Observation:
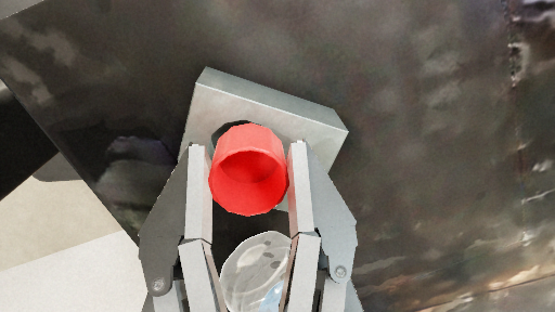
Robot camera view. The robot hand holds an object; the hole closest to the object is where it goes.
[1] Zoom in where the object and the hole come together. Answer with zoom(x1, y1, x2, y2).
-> zoom(170, 80, 340, 250)
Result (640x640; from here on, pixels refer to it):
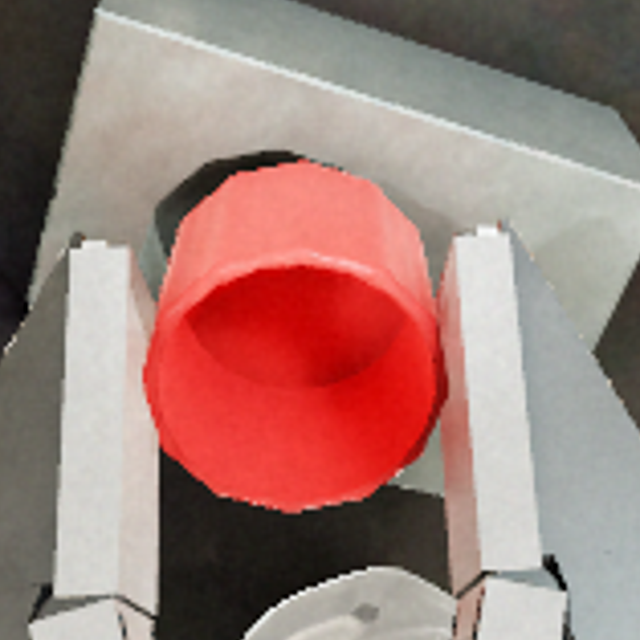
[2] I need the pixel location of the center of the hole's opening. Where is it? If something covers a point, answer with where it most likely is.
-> (272, 272)
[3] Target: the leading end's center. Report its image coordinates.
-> (298, 281)
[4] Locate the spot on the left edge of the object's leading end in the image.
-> (166, 276)
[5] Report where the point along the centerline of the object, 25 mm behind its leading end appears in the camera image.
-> (298, 372)
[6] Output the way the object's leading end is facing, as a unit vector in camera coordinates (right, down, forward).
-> [-0.08, -0.43, 0.90]
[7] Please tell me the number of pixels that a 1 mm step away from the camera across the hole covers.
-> 6.3
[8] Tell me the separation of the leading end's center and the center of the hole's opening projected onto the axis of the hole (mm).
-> 3 mm
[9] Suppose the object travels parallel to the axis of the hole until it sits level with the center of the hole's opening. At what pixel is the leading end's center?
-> (298, 270)
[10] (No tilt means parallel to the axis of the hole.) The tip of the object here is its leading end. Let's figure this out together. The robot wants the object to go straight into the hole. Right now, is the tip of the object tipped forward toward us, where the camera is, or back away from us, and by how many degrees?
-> Back away from us, 2.9 degrees.
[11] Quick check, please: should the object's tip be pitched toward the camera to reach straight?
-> Yes
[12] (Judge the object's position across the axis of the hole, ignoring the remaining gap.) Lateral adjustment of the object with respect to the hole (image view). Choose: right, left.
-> Left
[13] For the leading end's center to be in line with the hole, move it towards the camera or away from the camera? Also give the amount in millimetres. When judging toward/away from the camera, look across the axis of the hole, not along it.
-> away, 1 mm
